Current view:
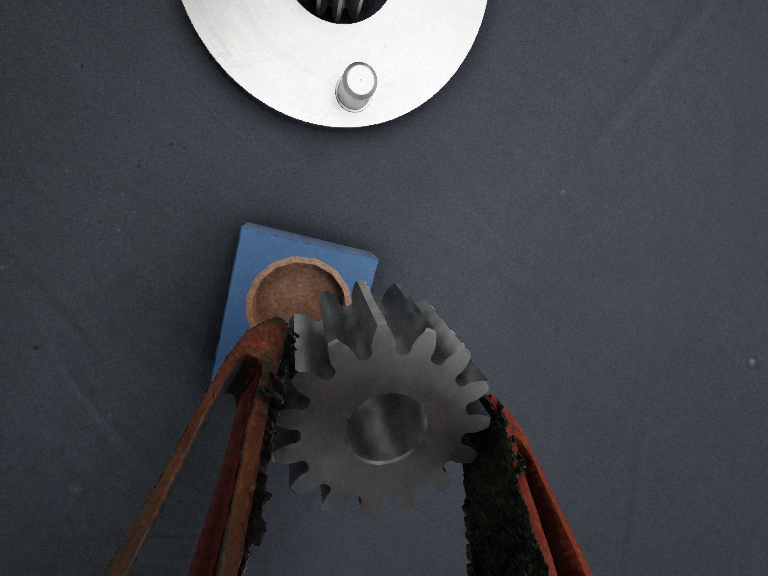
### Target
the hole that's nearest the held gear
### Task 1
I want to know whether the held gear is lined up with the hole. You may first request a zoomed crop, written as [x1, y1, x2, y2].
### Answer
[120, 150, 470, 500]
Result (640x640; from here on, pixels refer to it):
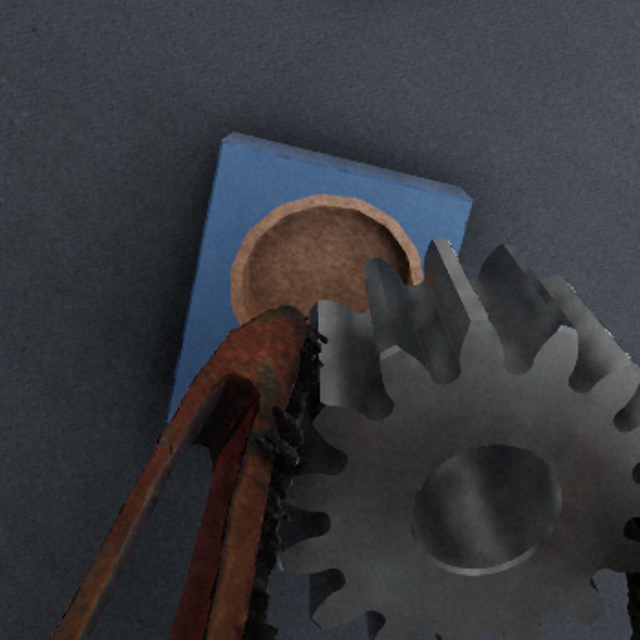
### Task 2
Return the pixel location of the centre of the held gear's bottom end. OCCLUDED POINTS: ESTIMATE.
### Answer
(447, 390)
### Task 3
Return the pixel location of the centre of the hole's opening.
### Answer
(329, 288)
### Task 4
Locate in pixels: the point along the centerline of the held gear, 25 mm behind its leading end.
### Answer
(486, 510)
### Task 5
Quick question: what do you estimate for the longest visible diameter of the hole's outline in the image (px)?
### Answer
171 px
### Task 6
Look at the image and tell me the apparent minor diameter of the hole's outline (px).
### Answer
161 px
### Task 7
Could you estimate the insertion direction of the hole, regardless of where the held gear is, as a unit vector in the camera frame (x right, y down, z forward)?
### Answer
[-0.17, -0.23, 0.96]
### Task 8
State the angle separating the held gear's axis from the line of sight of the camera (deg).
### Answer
31°
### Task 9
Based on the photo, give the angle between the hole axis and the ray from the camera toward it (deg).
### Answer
16°
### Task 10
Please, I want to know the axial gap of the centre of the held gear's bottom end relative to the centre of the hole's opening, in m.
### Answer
0.1008 m
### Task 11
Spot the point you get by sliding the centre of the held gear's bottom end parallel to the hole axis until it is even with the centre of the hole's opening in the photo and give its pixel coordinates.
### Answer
(396, 231)
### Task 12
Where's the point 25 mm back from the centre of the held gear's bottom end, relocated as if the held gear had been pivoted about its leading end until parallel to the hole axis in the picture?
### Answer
(478, 489)
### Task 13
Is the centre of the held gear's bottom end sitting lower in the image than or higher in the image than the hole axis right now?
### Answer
higher
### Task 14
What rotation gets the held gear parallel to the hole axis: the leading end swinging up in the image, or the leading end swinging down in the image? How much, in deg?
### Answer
down, 6°
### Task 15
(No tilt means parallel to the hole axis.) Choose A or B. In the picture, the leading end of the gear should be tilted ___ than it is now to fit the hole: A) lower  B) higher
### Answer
A
